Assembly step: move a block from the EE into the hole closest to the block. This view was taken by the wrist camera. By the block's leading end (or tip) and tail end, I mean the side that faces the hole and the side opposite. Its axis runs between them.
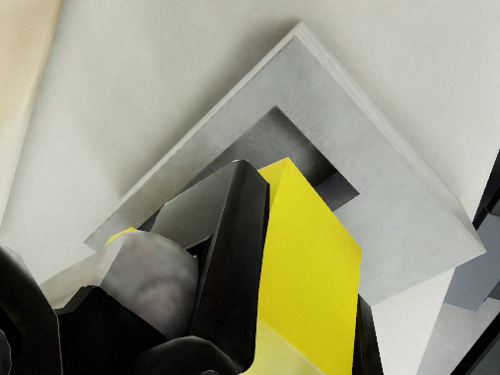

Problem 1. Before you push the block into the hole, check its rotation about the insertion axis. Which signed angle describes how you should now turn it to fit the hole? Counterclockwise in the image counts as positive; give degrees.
+9°

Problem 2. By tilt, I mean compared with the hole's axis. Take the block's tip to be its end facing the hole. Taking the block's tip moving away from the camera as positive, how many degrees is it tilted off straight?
-14°
